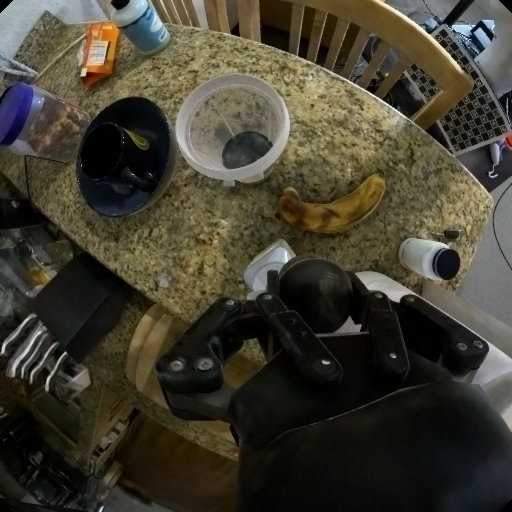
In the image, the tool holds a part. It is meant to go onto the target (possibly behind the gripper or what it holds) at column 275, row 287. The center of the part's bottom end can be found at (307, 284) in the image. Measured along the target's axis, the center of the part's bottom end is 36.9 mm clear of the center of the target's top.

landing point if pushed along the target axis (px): (303, 273)
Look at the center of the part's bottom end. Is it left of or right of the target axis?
right
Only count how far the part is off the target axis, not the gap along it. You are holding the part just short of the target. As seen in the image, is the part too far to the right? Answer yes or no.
Yes
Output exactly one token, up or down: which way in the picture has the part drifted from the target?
up
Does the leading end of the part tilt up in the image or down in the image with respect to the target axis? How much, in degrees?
up, 5 degrees
